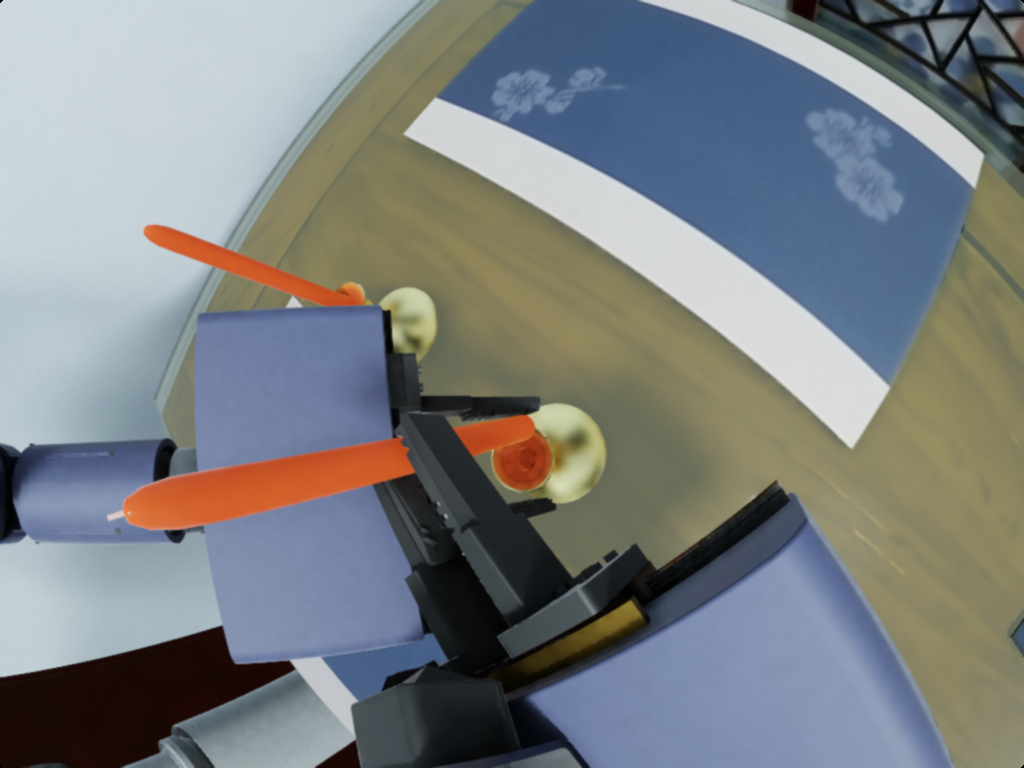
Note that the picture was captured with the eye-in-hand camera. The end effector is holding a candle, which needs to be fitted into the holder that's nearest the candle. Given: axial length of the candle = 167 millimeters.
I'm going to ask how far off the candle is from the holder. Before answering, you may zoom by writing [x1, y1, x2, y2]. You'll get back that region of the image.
[420, 350, 620, 550]
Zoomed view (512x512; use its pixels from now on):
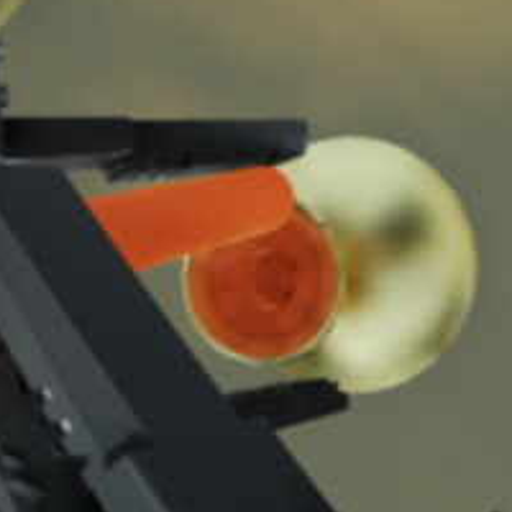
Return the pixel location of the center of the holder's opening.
x=260, y=280
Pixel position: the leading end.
x=267, y=198
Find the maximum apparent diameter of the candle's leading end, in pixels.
65
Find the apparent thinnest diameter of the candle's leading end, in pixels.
58
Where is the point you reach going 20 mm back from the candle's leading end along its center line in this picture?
x=214, y=211
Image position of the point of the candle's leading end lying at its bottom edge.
x=270, y=230
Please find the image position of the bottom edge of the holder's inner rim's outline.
x=265, y=356
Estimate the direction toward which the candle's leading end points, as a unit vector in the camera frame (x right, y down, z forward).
[0.45, -0.02, 0.89]
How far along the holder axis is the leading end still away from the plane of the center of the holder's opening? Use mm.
24.6 mm
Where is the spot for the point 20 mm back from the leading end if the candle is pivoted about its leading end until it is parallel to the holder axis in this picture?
x=226, y=196
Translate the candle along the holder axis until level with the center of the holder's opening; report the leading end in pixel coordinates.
x=307, y=199
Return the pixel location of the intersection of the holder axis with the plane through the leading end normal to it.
x=214, y=287
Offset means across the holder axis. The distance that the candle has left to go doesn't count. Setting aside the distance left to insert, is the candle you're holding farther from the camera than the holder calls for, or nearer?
Nearer
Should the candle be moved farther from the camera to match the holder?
Yes
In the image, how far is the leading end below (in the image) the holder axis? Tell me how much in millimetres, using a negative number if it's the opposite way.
-15.4
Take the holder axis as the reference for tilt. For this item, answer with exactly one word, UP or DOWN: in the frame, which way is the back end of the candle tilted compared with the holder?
DOWN
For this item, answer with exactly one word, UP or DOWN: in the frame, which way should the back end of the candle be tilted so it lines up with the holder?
UP
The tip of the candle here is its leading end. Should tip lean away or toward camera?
away
